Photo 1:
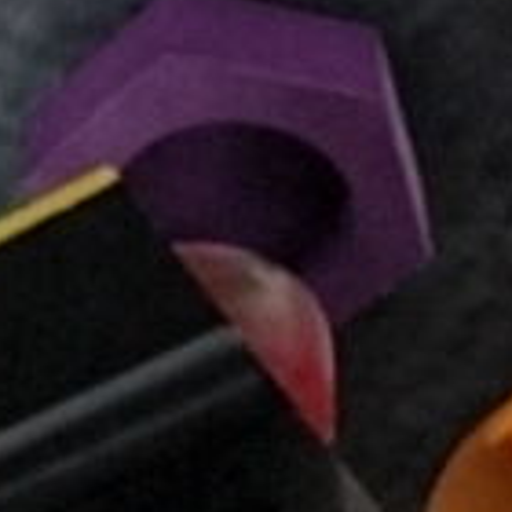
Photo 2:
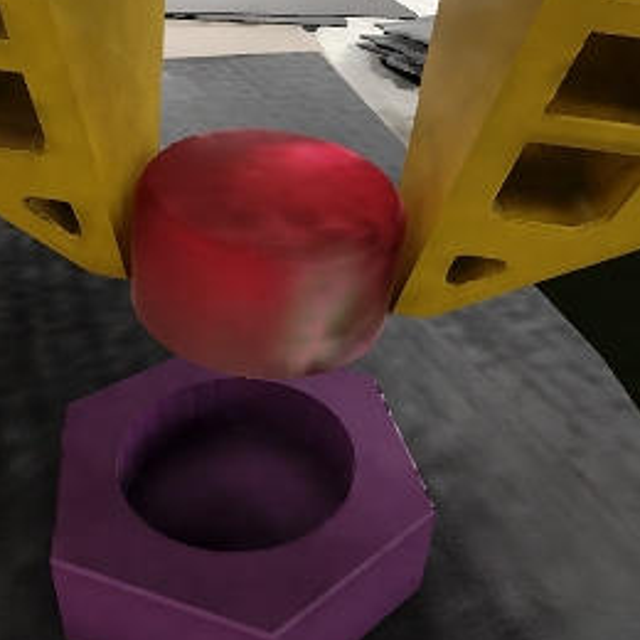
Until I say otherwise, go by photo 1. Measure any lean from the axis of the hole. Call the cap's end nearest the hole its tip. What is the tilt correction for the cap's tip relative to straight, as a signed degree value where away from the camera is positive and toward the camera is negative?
-6°

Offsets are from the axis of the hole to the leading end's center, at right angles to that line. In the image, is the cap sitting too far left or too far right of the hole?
Left

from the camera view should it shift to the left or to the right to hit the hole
to the right
